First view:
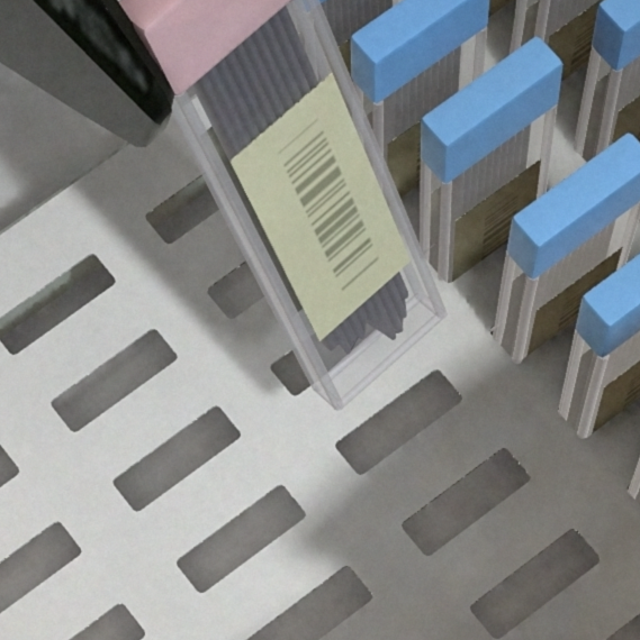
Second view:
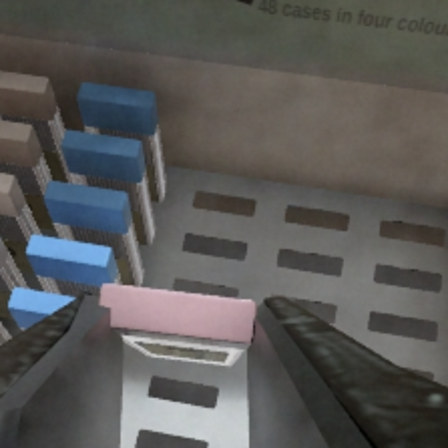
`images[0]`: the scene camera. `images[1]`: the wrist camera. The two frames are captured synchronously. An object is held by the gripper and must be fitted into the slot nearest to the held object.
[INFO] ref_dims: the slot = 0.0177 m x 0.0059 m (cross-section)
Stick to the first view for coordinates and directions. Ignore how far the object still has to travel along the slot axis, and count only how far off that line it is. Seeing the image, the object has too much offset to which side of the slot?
The left
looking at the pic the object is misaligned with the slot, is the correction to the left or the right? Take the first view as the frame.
to the right
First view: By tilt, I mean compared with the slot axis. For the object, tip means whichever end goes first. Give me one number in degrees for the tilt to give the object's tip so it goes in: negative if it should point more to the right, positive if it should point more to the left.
+14°
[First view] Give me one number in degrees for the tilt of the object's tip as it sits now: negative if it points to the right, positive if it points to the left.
-14°
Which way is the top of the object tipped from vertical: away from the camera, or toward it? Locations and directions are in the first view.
away
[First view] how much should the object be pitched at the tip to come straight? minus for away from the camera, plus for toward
-10°
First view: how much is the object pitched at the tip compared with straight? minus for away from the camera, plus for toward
+10°
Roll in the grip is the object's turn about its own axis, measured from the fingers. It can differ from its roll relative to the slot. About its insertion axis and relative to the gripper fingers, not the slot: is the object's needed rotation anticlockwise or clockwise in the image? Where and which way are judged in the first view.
anticlockwise
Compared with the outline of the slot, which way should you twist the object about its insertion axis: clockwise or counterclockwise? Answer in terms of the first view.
Twist it clockwise.
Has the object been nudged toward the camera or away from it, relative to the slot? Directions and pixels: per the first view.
Toward it
